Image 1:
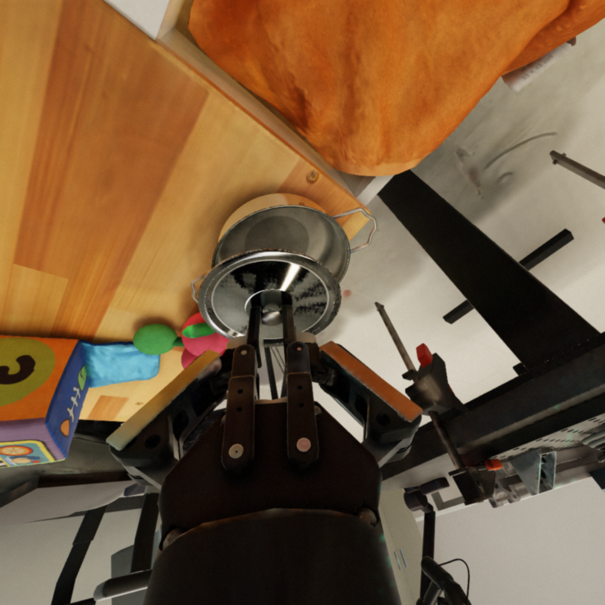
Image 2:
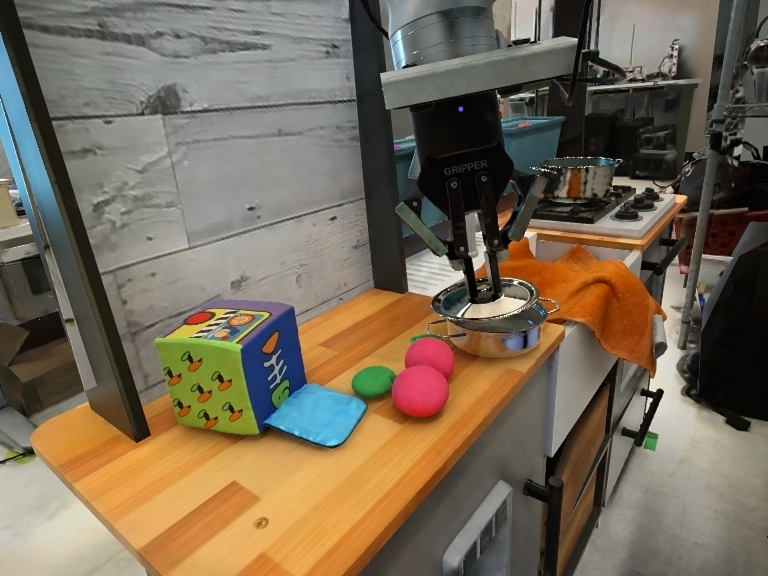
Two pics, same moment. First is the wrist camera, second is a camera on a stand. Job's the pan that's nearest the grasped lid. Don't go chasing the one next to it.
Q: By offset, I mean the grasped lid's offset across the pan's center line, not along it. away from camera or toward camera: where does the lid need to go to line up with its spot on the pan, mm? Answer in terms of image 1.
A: toward camera, 13.3 mm

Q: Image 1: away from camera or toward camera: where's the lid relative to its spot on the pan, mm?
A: away from camera, 13.3 mm

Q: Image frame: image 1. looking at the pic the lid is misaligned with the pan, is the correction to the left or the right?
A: to the right

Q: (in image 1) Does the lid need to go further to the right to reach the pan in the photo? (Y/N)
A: Y

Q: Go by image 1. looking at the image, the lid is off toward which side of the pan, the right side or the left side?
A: the left side

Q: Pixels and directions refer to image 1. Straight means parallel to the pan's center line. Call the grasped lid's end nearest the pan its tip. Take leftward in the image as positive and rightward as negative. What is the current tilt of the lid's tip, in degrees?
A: -7°

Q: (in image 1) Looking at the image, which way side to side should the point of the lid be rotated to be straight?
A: Left
